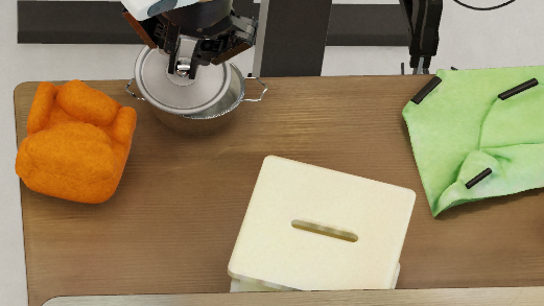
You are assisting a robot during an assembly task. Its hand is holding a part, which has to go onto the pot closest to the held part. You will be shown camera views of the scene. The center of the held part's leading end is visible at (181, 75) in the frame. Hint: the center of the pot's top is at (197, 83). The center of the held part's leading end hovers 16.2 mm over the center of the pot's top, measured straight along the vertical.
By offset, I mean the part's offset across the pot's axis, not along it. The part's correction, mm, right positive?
16.4 mm
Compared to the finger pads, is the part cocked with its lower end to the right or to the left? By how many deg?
2 degrees right
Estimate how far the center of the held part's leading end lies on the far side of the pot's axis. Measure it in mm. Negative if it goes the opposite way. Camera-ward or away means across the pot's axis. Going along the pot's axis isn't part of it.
-7.7
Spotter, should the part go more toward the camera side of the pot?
No
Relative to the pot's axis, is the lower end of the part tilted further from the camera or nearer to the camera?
further
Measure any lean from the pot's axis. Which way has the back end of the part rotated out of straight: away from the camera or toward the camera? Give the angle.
Toward the camera, 13°
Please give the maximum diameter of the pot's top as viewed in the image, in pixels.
97
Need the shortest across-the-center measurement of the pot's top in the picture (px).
68
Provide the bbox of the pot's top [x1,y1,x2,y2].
[148, 49, 245, 118]
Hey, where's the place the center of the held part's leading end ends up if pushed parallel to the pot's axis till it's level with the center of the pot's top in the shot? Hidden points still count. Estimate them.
(180, 87)
